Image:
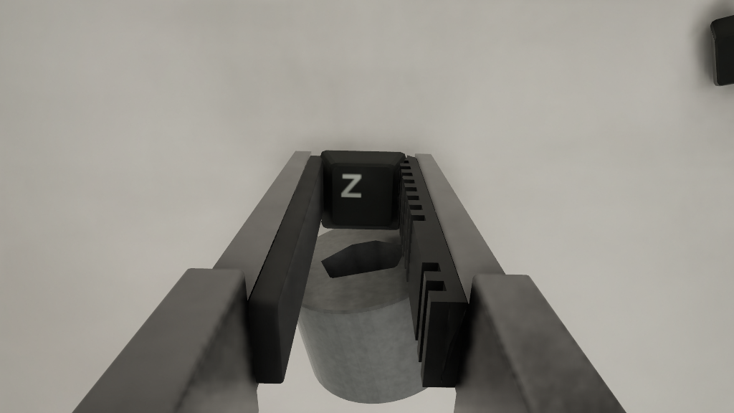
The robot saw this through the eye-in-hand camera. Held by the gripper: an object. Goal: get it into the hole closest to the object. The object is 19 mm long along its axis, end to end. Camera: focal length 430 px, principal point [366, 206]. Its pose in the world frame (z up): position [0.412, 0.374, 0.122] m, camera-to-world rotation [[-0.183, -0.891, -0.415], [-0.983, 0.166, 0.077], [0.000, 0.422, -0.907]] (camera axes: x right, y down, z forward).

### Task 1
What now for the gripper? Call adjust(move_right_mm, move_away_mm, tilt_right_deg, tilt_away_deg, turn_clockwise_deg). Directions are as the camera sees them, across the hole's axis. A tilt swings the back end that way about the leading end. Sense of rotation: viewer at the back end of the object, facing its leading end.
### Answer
adjust(-0.9, -6.3, -13, -1, 0)
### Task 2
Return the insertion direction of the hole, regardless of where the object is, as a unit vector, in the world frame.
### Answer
[-1.00, -0.02, 0.00]
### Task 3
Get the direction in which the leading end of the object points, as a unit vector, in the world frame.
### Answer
[-0.98, 0.21, 0.04]
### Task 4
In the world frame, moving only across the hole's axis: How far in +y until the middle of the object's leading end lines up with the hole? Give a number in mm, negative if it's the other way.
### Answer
0.1
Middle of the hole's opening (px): [363, 256]
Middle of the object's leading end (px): [361, 231]
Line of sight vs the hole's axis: 59°
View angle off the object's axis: 64°
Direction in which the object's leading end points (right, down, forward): [-0.02, 0.92, 0.39]
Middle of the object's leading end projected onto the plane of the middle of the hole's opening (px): [364, 242]
